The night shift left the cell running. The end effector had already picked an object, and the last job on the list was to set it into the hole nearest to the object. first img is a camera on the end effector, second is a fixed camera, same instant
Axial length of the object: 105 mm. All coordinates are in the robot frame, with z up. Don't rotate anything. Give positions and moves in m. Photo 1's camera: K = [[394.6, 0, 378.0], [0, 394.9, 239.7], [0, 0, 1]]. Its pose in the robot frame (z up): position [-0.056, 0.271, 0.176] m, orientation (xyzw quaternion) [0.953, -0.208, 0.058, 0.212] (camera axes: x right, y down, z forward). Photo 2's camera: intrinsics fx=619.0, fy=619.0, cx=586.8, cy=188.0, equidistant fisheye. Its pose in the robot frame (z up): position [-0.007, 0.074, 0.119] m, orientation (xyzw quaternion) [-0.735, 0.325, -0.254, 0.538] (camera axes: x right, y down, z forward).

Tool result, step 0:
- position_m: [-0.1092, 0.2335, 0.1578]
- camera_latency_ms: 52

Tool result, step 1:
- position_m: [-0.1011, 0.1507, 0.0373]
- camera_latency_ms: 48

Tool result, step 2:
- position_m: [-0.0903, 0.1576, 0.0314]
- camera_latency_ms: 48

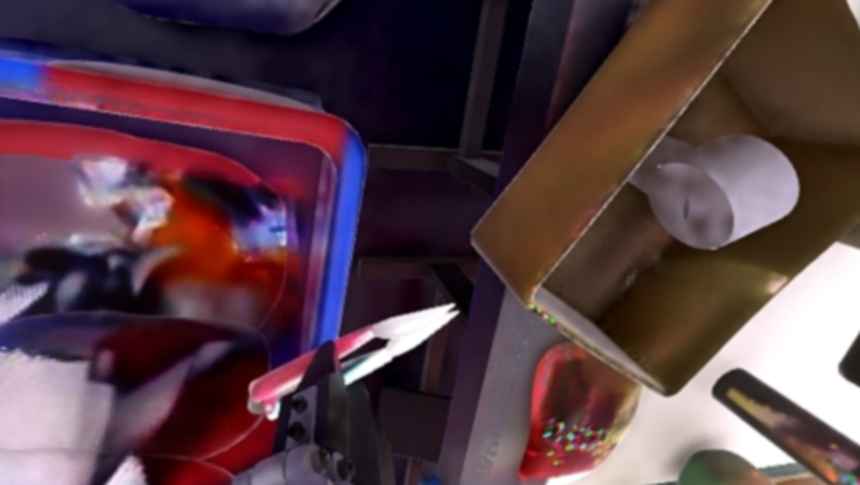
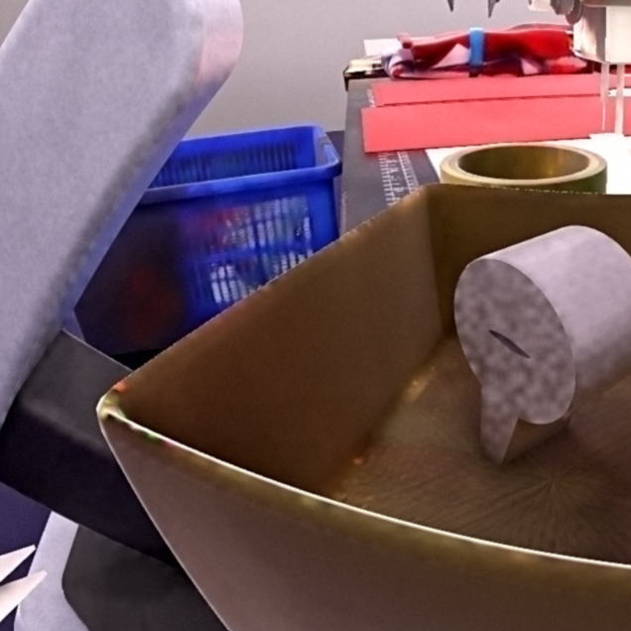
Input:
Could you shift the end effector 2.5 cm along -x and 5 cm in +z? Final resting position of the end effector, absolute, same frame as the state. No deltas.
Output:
[-0.1153, 0.1576, 0.0814]
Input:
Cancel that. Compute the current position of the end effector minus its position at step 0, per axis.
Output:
[0.0189, -0.0759, -0.1264]
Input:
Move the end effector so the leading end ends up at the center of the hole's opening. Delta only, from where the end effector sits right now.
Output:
[0.1053, -0.0004, 0.0035]
